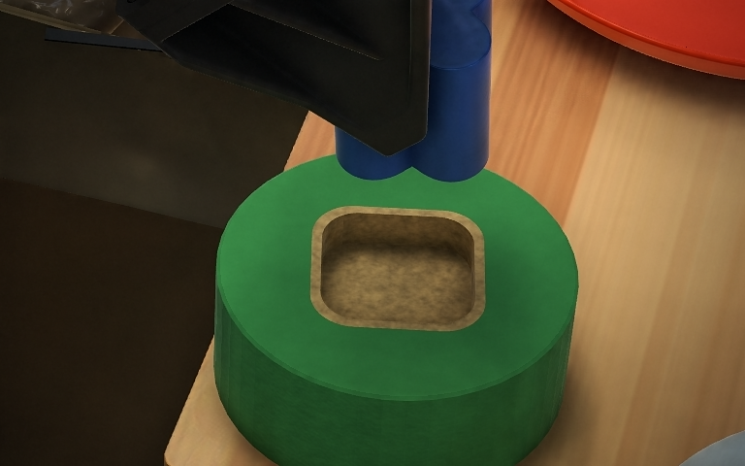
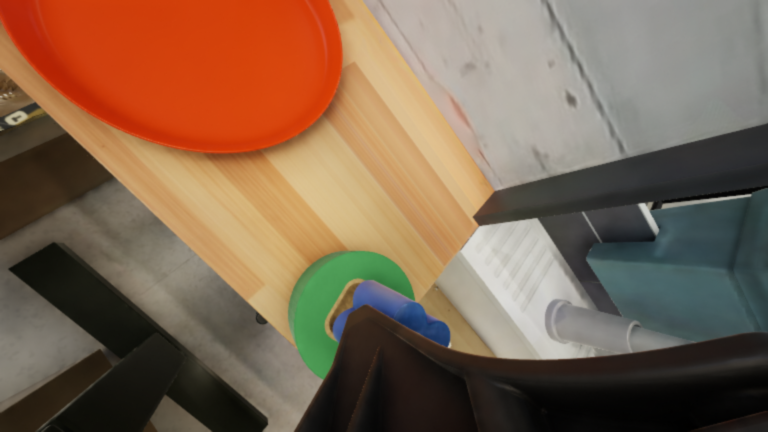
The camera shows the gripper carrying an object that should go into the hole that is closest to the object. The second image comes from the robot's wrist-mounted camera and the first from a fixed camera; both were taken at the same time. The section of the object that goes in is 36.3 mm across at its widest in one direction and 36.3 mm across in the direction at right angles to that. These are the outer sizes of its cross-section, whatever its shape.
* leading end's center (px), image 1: [413, 123]
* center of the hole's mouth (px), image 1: [397, 267]
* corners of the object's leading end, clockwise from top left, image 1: [341, 65], [491, 68], [488, 183], [333, 180]
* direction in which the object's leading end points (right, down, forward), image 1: [0.02, 0.63, 0.78]
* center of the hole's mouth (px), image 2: [361, 315]
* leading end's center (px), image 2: [370, 318]
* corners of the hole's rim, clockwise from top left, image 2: [354, 277], [395, 304], [368, 354], [323, 329]
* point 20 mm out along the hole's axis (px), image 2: [373, 323]
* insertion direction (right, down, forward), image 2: [-0.43, 0.11, 0.89]
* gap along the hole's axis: 36.4 mm
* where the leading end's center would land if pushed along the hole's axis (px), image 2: [349, 305]
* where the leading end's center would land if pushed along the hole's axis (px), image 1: [404, 235]

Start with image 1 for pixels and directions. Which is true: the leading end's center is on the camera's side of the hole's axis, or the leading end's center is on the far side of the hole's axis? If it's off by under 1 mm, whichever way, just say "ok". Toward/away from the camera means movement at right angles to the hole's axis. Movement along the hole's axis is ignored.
far side

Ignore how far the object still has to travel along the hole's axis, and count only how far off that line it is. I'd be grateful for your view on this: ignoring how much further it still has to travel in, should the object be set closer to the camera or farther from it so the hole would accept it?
closer

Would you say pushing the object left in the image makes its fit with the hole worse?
No

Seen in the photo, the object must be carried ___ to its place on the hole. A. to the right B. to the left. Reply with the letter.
B

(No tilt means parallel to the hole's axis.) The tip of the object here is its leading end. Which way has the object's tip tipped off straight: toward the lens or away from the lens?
Away from the lens, by 8.0°.

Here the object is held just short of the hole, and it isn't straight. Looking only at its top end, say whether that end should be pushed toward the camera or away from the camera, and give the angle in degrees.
Away from the camera, 8.0°

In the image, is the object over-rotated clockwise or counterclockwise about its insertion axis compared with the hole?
clockwise

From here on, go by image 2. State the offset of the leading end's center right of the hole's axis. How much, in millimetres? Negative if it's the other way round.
-8.8

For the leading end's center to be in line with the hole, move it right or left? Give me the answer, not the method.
right

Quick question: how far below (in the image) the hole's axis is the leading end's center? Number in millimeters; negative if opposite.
-7.4

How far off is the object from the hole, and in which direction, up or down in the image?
7.4 mm up
